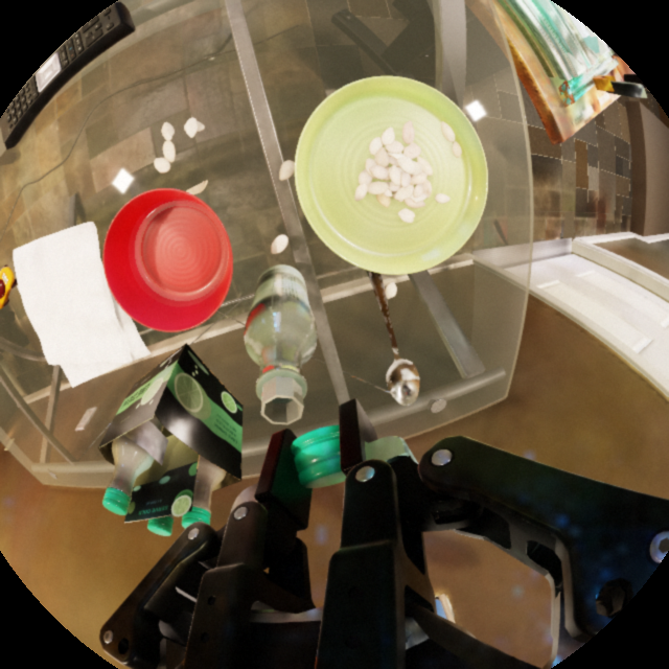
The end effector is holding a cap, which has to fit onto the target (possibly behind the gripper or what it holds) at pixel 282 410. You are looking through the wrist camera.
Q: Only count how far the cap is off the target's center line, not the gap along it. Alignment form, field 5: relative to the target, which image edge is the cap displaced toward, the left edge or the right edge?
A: Right edge
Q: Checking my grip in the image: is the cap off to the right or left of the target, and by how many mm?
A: Right, 15.5 mm
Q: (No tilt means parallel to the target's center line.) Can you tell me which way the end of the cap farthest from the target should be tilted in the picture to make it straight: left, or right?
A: Left
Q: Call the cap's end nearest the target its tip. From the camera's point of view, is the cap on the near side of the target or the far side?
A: The near side.
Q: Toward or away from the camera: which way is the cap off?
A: Toward the camera
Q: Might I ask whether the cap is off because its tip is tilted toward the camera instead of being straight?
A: Yes
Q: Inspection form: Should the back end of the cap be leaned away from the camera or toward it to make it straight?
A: The back end should be leaned 18° toward the camera.
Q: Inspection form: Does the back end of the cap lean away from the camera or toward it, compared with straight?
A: The back end leans 18° away from the camera.
